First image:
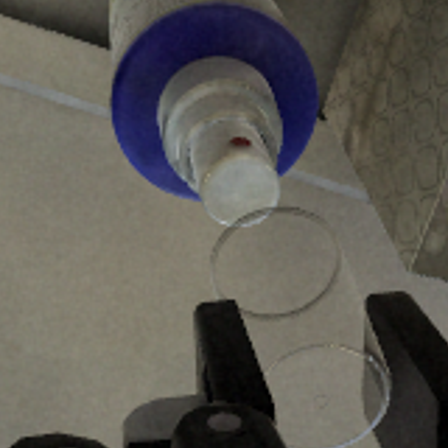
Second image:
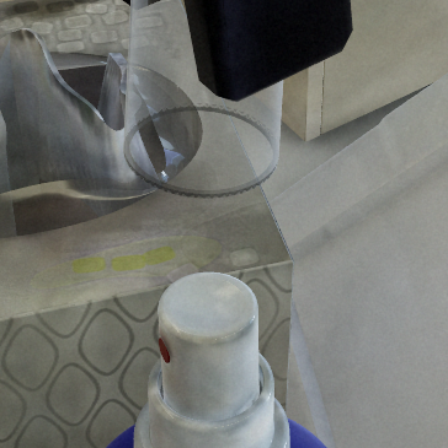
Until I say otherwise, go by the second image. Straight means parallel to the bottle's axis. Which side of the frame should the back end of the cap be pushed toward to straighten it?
Left

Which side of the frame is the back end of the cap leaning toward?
Right

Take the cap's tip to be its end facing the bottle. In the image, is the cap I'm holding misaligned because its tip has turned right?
No

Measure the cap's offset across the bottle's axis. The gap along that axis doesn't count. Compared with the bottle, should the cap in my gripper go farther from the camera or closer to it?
It should go closer to the camera.

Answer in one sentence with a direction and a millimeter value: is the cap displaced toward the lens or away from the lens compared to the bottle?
It is displaced 3.0 mm away from the lens.

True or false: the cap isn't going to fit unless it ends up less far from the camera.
True

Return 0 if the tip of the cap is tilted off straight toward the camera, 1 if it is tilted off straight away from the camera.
0

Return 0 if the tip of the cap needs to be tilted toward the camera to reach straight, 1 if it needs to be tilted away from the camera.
1

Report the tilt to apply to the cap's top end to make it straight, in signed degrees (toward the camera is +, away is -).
+5°
